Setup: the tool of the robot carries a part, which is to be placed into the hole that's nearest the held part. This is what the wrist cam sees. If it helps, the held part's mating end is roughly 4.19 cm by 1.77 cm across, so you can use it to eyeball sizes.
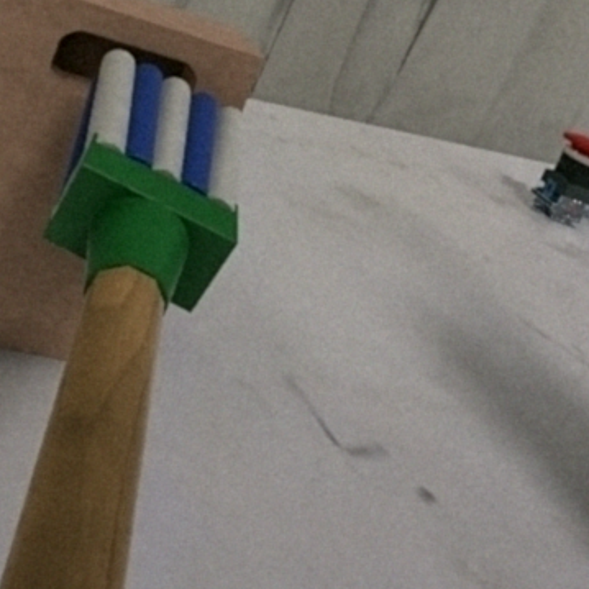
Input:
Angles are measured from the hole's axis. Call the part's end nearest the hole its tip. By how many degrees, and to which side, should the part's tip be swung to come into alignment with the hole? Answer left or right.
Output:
16 degrees, left
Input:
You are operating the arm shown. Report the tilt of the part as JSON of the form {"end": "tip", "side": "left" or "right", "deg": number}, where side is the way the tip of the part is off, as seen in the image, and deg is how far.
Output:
{"end": "tip", "side": "right", "deg": 16}
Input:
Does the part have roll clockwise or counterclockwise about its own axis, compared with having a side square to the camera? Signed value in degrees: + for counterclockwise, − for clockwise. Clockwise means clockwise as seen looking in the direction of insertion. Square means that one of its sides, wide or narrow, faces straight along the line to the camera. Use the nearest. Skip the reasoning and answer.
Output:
-16
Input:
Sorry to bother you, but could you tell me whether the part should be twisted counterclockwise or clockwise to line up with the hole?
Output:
Counterclockwise
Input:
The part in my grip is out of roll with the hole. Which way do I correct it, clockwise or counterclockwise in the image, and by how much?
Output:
Counterclockwise, by 6°.
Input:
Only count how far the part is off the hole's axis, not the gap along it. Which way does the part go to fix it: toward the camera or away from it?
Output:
Toward the camera, 3.2 mm.
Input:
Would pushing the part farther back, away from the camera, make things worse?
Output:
Yes
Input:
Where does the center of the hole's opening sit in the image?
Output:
[124, 76]
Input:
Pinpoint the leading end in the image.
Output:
[168, 102]
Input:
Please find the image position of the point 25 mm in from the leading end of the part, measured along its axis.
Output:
[156, 154]
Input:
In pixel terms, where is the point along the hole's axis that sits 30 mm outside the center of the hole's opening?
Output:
[136, 121]
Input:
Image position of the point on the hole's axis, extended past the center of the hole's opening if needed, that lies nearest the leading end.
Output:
[131, 103]
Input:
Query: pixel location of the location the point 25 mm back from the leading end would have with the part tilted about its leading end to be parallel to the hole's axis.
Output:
[186, 147]
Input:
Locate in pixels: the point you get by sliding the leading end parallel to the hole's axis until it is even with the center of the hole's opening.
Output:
[157, 75]
